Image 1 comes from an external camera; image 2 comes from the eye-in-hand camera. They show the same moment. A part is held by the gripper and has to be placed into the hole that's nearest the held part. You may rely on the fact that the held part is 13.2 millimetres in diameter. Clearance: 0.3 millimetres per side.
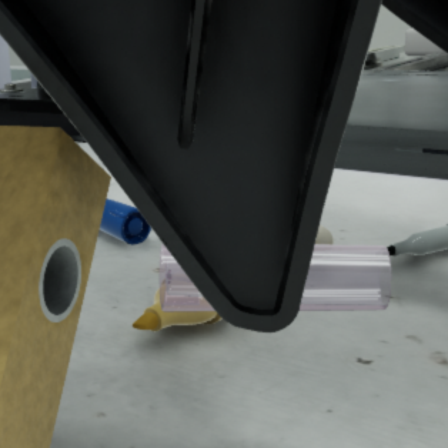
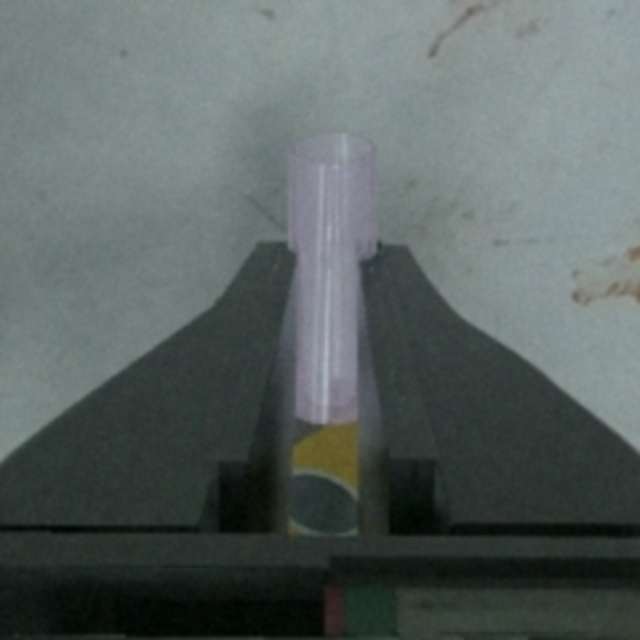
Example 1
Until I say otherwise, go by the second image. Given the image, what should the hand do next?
Tilt the part's tail end 17° right and 5° to the far side, pivoting on its leading end. Shift the part 4.2 mm right and 2.6 mm to the far side. Then guide it straight in.
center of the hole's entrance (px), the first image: (61, 280)
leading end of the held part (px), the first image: (162, 277)
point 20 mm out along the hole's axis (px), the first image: (154, 293)
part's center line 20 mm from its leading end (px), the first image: (270, 277)
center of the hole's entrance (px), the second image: (319, 503)
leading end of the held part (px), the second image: (330, 399)
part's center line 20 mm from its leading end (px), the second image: (332, 279)
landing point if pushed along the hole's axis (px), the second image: (290, 502)
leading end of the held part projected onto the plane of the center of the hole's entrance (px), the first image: (72, 265)
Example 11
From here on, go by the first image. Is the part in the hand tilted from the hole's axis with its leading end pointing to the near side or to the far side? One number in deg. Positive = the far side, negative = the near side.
-16
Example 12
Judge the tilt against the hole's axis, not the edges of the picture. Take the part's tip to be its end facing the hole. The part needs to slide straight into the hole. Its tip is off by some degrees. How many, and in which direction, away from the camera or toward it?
16 degrees, toward the camera.
